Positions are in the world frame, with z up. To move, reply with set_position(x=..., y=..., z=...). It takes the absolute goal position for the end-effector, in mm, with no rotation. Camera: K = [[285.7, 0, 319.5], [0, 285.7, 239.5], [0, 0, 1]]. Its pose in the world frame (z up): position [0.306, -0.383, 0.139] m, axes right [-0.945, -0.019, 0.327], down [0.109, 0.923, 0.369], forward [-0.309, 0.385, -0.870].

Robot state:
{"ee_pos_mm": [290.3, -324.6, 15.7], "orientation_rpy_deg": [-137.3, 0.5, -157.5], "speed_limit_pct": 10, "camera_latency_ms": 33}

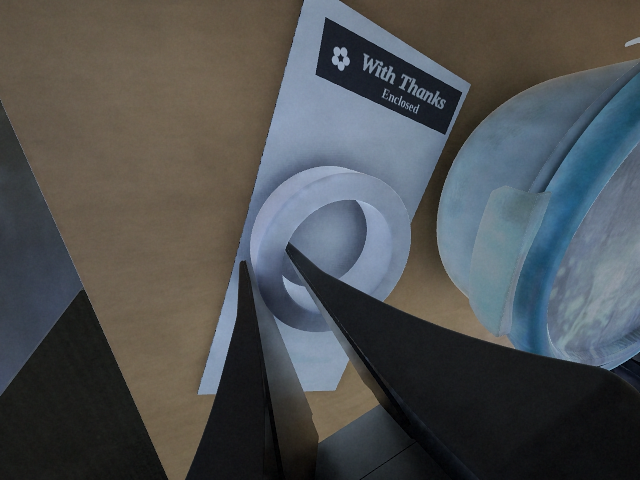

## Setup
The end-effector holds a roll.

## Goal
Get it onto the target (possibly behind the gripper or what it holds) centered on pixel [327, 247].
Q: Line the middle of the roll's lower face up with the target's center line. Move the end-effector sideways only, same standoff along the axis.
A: set_position(x=283.6, y=-316.1, z=15.7)
